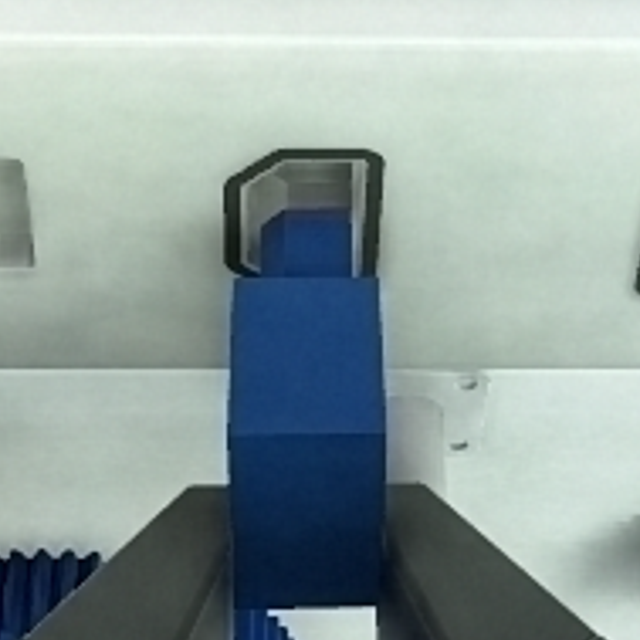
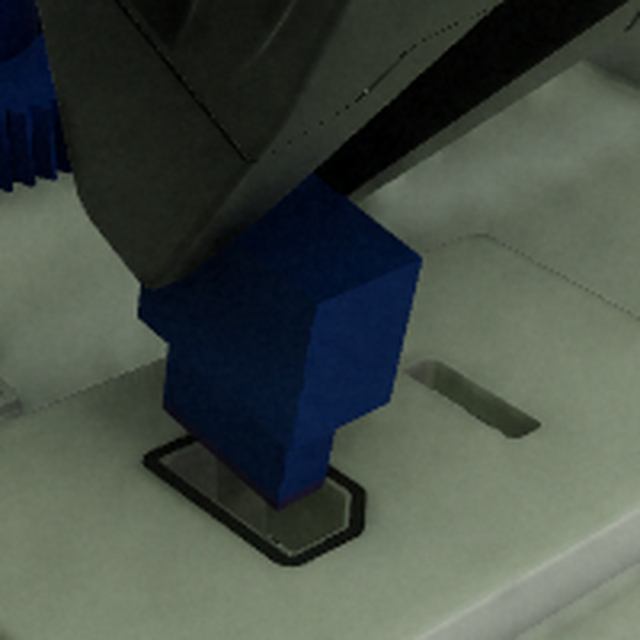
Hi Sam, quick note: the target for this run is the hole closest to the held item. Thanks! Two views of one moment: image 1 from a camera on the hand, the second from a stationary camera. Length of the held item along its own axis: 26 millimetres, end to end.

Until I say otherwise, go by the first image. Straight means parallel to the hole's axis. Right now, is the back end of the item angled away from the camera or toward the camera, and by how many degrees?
Toward the camera, 10 degrees

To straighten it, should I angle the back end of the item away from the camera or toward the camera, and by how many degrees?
Away from the camera, 10 degrees

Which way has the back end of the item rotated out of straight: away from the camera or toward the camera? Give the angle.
Toward the camera, 10°

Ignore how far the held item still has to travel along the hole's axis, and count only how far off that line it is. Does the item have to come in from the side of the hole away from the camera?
Yes
